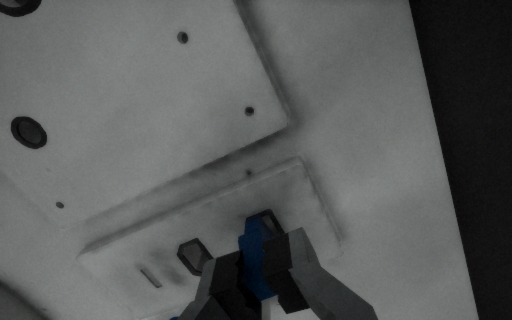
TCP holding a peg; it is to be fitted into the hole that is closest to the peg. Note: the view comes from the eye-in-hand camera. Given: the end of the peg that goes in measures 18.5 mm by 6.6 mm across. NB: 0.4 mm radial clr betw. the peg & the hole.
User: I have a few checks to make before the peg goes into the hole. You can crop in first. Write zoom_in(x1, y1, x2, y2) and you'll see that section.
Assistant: zoom_in(210, 150, 340, 280)
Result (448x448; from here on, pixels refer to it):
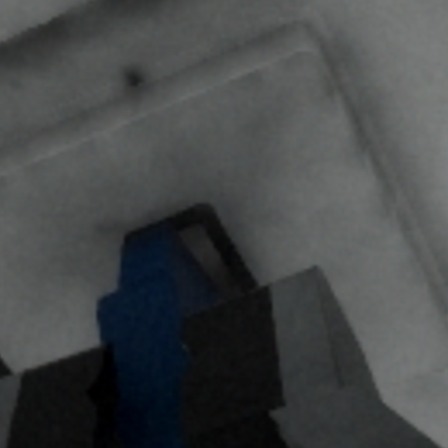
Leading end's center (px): (184,284)
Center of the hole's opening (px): (207,290)
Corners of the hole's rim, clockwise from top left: (145,243), (200,222), (266,335), (213,353)
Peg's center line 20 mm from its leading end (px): (185,421)
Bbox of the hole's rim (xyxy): [145, 222, 266, 353]
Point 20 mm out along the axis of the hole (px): (209,424)
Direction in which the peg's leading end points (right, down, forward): [0.02, -0.44, 0.90]
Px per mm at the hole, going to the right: 8.1
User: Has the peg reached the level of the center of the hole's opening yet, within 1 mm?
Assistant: Yes
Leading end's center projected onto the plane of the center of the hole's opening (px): (184,279)
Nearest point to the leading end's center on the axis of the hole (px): (207,294)
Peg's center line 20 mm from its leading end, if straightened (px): (181,418)
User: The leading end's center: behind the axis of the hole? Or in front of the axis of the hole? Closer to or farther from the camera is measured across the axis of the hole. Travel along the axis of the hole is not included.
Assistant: In front
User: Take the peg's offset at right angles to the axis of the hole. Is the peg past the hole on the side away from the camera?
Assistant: No
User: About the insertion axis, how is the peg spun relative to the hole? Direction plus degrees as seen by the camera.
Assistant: CCW 4°
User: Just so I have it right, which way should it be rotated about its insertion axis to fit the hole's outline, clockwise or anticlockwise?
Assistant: Clockwise
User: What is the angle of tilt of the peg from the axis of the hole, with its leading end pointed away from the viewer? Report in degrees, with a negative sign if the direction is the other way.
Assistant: -1
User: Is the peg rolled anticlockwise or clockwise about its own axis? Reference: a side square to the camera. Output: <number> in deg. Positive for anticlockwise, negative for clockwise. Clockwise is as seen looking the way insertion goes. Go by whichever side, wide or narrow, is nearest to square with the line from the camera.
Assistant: 30
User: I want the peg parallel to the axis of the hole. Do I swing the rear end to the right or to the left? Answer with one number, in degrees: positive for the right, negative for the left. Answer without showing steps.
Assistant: -1
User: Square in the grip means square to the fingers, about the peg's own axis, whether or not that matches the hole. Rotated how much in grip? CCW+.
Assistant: +5°
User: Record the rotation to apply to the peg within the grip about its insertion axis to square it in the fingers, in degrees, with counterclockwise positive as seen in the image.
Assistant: -5°
